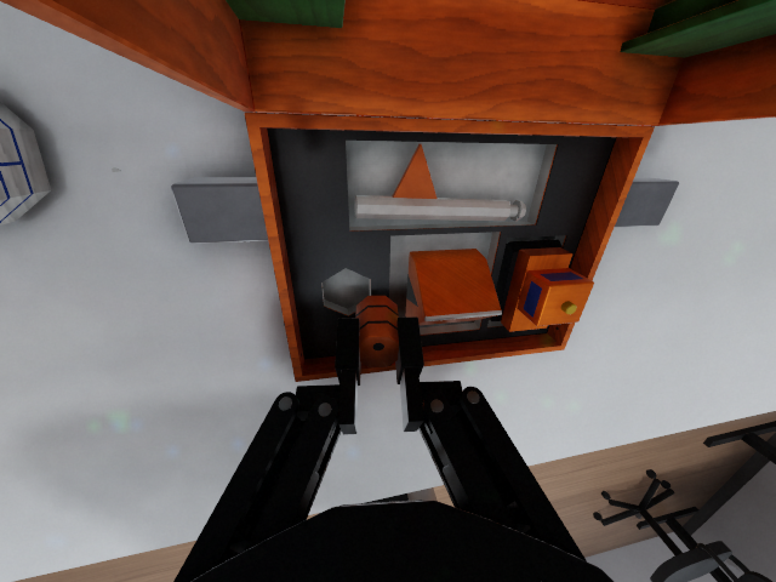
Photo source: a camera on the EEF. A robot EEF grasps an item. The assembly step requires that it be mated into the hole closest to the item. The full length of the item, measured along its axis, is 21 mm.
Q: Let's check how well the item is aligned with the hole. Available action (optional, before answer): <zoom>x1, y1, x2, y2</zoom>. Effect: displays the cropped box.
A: <zoom>300, 230, 470, 400</zoom>
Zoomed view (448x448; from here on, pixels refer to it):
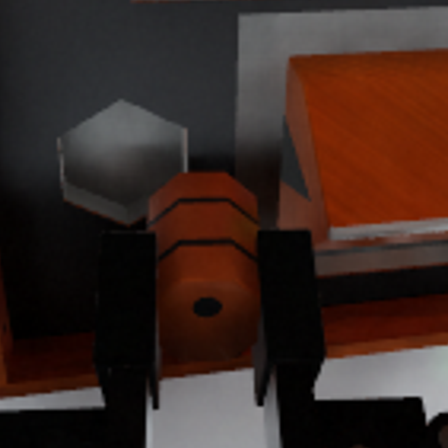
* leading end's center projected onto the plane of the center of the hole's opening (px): [198, 196]
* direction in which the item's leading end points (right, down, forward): [-0.06, -0.59, 0.80]
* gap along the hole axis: 0.4 cm
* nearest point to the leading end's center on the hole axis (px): [127, 181]
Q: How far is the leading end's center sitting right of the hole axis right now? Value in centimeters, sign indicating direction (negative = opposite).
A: +0.9
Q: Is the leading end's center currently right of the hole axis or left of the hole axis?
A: right
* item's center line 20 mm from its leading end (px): [206, 318]
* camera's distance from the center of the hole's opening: 10.6 cm
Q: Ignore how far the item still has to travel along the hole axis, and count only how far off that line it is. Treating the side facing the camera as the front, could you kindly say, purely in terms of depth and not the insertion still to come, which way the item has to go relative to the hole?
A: Toward the front
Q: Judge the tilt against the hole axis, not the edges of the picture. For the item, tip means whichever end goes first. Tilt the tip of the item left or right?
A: Left
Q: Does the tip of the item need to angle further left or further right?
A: Further left
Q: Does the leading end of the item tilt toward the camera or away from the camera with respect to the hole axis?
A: toward
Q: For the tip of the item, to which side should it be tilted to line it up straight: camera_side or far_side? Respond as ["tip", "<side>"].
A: ["tip", "far_side"]
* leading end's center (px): [202, 211]
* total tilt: 10°
